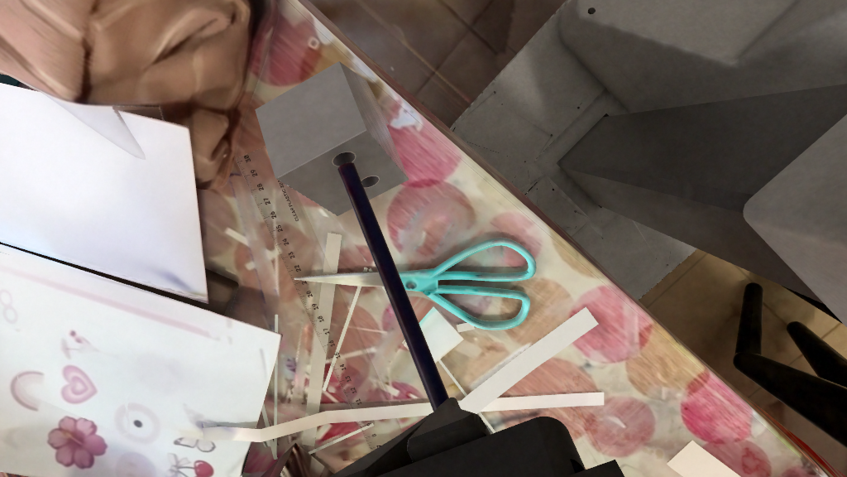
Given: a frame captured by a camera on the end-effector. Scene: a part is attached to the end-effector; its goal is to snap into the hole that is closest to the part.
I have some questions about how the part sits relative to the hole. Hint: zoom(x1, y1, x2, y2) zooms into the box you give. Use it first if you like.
zoom(290, 120, 390, 220)
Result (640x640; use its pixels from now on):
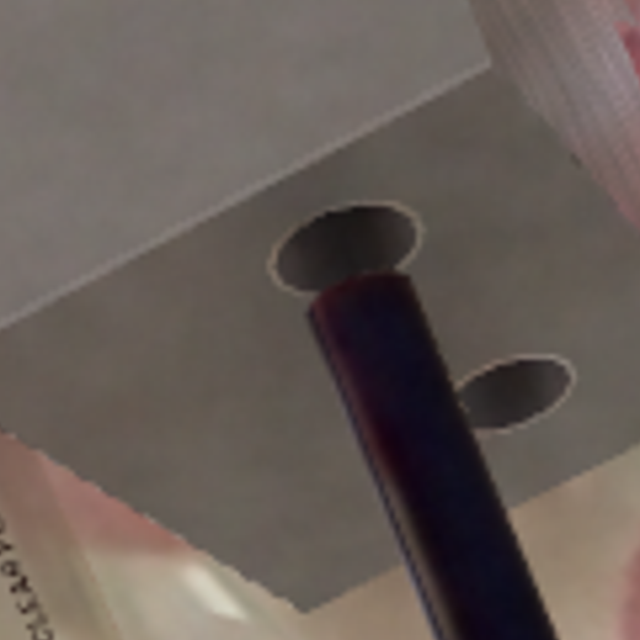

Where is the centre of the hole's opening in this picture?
(346, 250)

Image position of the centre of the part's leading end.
(356, 294)

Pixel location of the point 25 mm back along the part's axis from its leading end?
(479, 598)

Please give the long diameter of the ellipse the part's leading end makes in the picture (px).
113 px

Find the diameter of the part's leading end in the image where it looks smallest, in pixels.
45 px

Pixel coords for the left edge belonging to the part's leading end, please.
(302, 314)

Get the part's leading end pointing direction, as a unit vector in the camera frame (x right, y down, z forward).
[-0.38, -0.90, 0.18]

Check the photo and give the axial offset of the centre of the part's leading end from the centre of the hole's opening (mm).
5.8 mm

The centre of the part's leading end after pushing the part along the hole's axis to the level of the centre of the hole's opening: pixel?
(333, 230)

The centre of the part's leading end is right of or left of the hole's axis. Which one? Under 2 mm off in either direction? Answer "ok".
ok

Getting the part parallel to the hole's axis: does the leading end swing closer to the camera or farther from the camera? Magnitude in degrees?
farther, 9°

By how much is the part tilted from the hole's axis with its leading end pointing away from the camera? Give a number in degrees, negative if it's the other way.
-9

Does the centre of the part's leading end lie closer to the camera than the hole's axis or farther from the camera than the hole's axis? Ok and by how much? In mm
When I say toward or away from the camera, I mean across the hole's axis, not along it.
closer, 3.1 mm

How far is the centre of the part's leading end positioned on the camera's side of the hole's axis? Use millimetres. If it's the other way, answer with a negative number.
3.1

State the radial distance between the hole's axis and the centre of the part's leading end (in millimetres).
3.1 mm
